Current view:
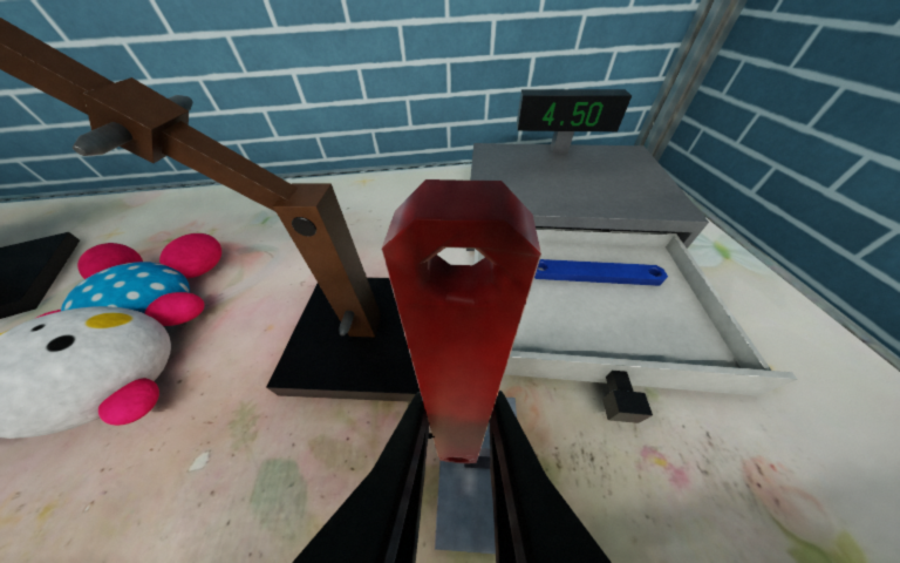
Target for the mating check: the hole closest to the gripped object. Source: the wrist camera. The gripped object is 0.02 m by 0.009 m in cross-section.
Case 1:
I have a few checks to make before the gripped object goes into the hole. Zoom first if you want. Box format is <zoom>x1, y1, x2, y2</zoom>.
<zoom>410, 370, 560, 520</zoom>
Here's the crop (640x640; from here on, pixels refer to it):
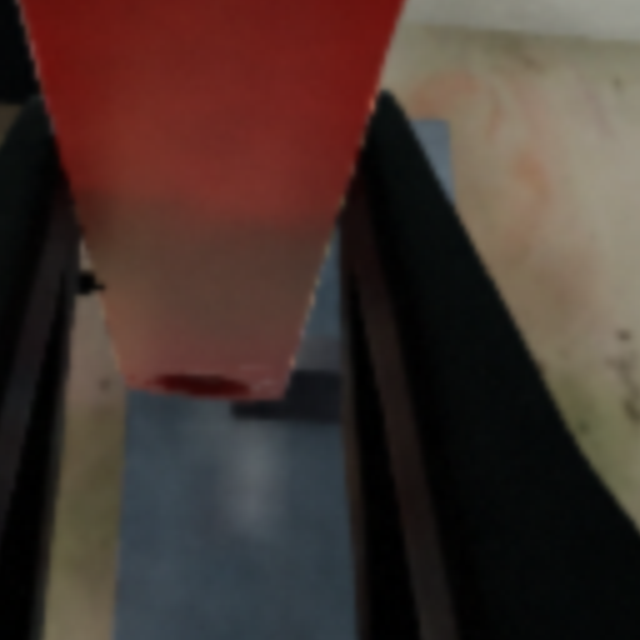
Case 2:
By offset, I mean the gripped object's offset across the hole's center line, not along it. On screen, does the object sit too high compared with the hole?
Yes
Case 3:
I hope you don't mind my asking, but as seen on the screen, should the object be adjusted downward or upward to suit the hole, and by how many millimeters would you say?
Downward, 1.0 mm
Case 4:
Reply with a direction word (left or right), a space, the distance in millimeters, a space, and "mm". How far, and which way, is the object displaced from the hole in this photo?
left 14.1 mm
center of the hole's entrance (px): (309, 378)
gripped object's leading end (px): (203, 357)
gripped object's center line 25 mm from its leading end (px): (204, 314)
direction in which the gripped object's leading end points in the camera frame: [0.02, 0.67, 0.75]
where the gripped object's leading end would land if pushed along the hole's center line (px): (204, 370)
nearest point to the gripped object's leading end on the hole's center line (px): (314, 366)
